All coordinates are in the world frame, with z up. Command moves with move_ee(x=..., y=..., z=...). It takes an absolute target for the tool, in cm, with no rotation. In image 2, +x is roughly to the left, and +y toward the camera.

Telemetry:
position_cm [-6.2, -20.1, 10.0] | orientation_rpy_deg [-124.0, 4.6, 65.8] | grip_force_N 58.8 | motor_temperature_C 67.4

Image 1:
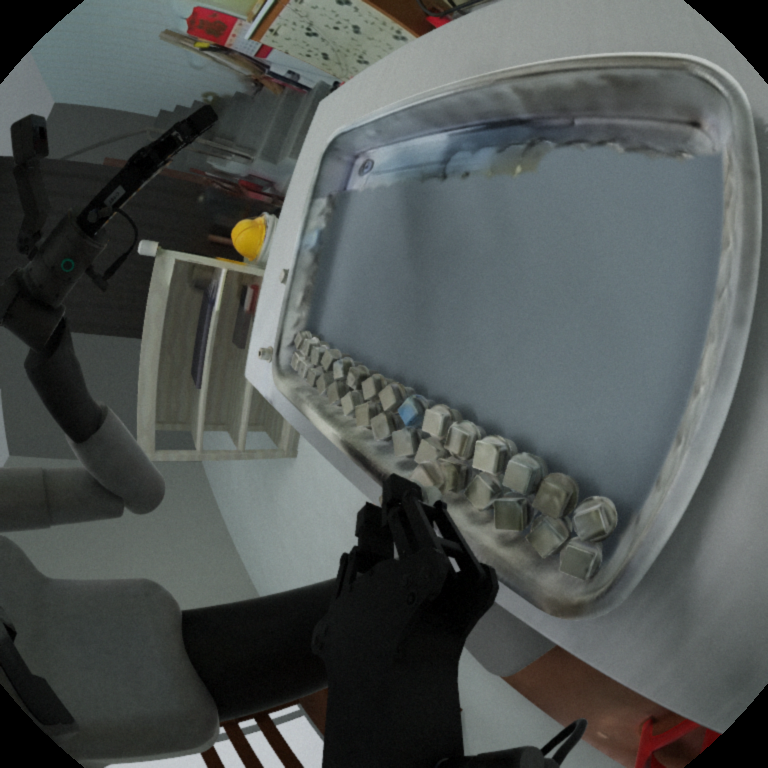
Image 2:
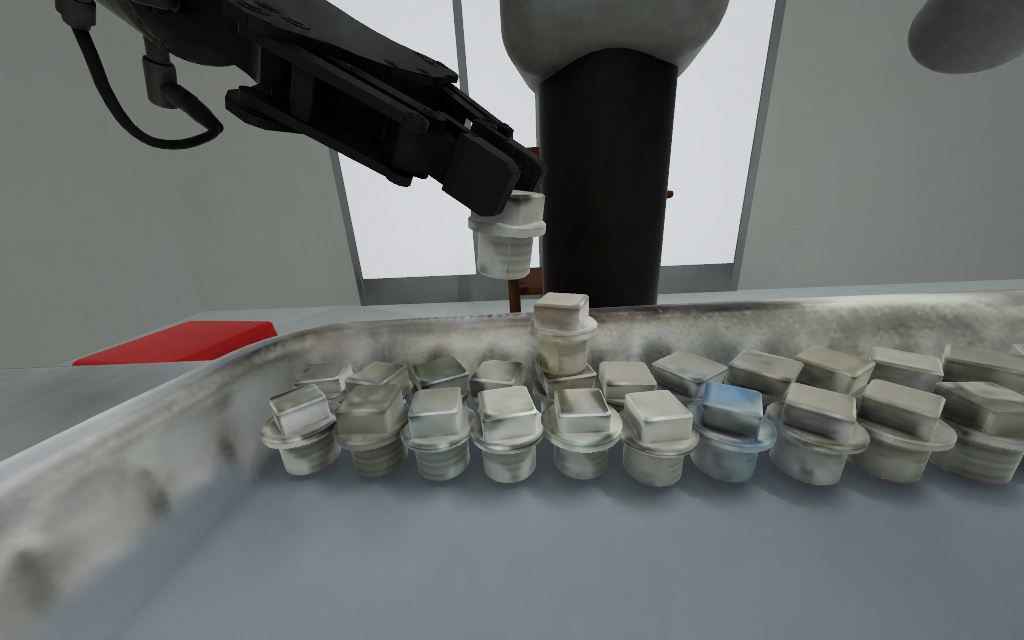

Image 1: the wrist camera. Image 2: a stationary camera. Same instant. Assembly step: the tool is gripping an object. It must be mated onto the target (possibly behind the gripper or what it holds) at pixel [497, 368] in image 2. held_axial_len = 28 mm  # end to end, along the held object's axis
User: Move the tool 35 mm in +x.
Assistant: move_ee(x=-2.7, y=-20.1, z=10.0)
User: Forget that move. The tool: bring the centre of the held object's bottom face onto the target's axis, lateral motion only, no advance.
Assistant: move_ee(x=-5.7, y=-20.1, z=10.0)
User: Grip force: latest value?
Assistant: 58.8 N
